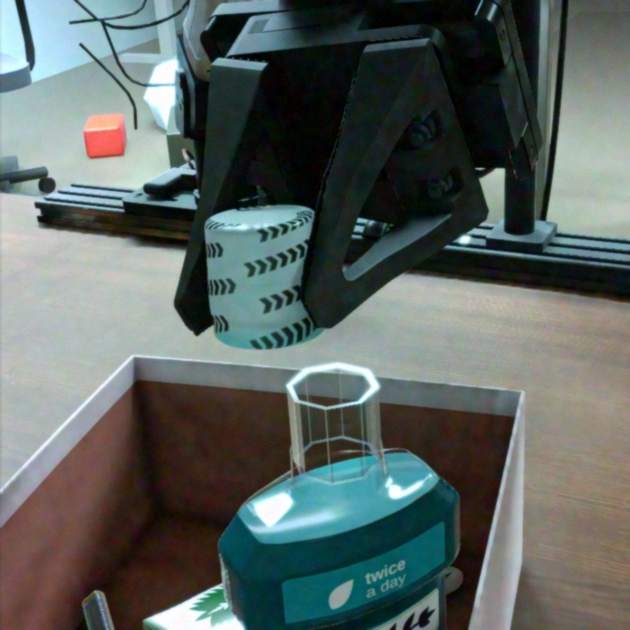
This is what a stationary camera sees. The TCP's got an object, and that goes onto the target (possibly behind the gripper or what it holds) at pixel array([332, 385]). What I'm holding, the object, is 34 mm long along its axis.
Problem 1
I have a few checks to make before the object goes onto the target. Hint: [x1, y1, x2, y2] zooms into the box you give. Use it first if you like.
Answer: [100, 170, 400, 470]
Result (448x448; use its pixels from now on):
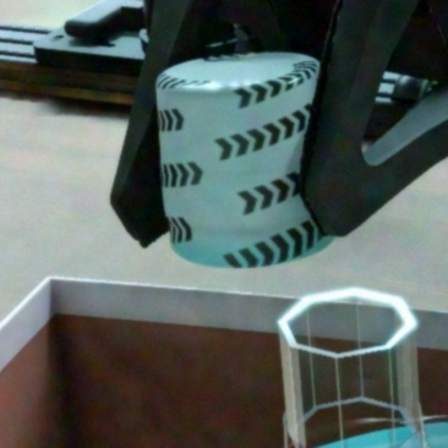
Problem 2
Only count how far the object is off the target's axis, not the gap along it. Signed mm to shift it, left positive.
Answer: -16.2 mm
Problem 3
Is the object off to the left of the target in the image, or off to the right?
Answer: It's off to the left.
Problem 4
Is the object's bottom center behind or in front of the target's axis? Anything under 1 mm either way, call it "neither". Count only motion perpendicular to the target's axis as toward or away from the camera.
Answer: behind
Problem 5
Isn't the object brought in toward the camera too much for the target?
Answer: No
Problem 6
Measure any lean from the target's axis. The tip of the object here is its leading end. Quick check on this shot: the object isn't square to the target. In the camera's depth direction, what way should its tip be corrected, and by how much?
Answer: Away from the camera, 7.8°
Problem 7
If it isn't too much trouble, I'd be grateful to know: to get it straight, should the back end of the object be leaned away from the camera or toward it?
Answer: Toward
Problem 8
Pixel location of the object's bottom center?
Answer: [255, 241]
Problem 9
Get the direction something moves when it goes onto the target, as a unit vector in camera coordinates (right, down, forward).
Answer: [0.06, 0.90, 0.42]
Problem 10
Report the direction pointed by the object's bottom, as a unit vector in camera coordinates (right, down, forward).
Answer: [0.08, 0.95, 0.30]
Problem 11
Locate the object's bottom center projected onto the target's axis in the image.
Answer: [341, 246]
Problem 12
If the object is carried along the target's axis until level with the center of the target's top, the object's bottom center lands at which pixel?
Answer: [262, 317]
